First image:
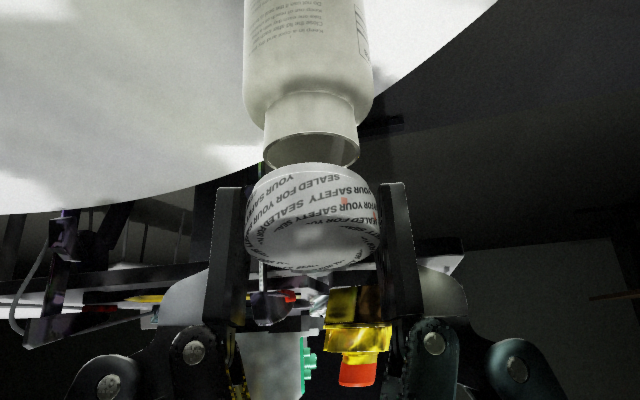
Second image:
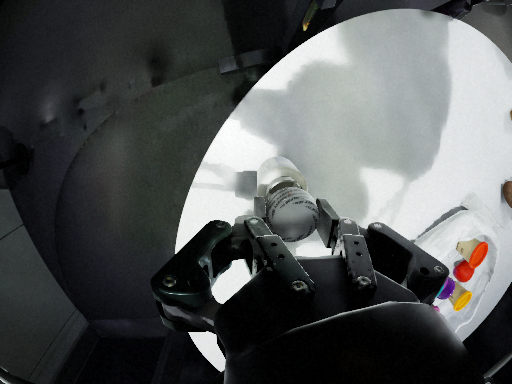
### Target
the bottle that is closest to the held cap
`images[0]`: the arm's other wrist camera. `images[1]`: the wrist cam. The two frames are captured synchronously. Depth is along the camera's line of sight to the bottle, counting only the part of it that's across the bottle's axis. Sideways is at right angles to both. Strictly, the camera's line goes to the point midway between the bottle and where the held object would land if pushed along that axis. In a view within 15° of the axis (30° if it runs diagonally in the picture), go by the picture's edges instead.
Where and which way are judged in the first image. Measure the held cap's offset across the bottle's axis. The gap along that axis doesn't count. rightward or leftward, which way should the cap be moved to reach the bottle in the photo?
rightward
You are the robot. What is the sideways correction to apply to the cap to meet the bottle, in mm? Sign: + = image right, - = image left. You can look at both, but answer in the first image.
+0.8 mm
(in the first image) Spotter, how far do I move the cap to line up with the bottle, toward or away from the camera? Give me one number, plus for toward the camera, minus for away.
-1.9 mm
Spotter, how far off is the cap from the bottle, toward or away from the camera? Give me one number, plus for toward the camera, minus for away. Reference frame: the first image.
+1.9 mm
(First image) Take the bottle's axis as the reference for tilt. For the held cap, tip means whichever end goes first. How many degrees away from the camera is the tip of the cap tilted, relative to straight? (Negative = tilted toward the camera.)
11°
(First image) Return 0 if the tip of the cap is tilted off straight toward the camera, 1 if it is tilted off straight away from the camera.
1
